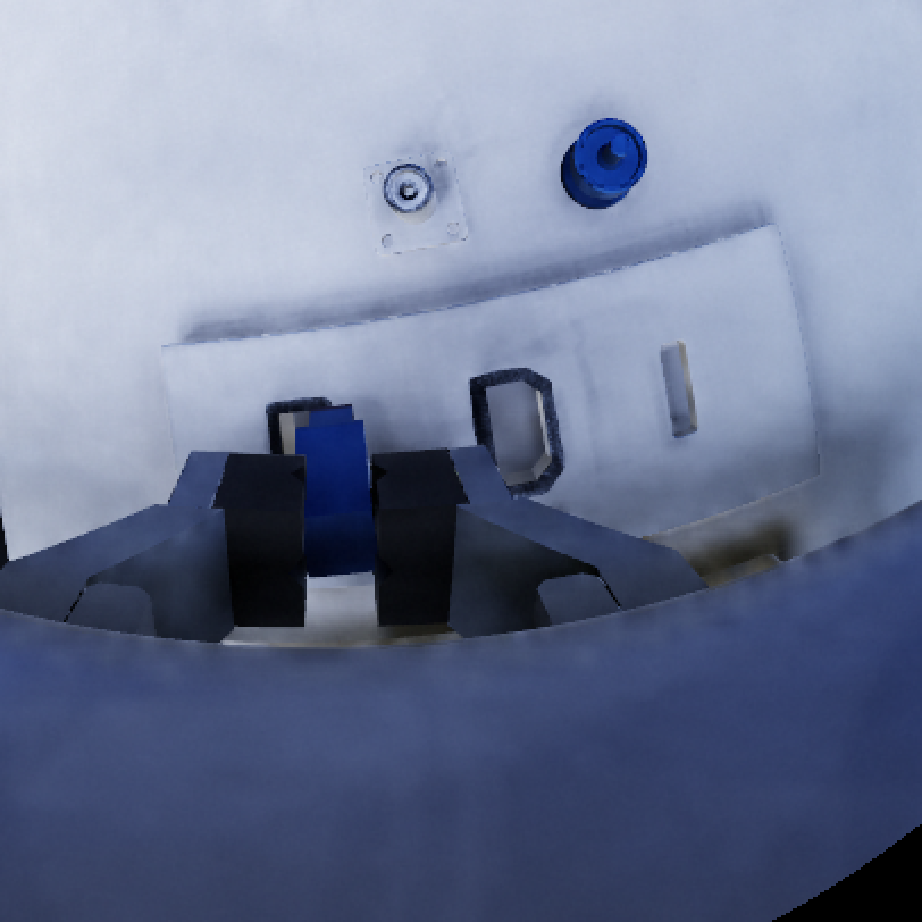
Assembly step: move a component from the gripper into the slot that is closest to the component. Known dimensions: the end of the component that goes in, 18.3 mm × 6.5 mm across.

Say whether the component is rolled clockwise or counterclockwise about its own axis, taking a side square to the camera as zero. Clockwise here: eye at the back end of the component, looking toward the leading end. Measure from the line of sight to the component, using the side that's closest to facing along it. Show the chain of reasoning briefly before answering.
Across its leading end, its midline runs from (318, 459) to (359, 454)
Square to the camera, that would run from (318, 457) to (359, 456)
So it's rolled about 7° counterclockwise
So: counterclockwise
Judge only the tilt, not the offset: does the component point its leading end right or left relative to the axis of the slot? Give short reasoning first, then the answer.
Leading end at (339, 457)
20 mm back along its center line: (339, 519)
If it were straight, that would be at (310, 487)
The difference has a component of 27.9 px right
At about 7.63 px/mm, that's 27.9 / 7.63 = 3.7 mm
Its back end leans asin(3.7 / 20) = 11° that way, so its leading end points left
So: left
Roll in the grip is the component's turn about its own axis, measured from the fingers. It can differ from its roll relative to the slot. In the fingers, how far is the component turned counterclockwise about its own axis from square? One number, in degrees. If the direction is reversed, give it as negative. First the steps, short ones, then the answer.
Across its leading end, its midline runs from (318, 459) to (359, 454)
Square in the fingers, that would run from (318, 457) to (359, 456)
So it's rolled about 7° counterclockwise
So: 7
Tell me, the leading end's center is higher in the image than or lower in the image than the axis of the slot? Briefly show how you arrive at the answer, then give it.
Leading end at (339, 457), slot at (305, 463)
Gap along the axis ≈ 10.8 mm
Pushed straight in, it lands at (350, 444)
Its miss has a component of 20.5 px up in the image
Scale that way ≈ 5.35 px/mm
Offset = 20.5 / 5.35 = 3.8 mm
So: higher
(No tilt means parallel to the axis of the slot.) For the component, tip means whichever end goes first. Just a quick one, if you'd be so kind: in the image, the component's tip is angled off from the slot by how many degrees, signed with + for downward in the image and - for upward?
-14°
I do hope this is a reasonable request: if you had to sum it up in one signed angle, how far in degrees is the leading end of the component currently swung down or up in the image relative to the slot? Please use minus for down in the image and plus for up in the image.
+14°
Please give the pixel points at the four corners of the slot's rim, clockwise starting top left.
(277, 413), (319, 409), (335, 512), (292, 515)
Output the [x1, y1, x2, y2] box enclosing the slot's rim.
[277, 409, 335, 515]
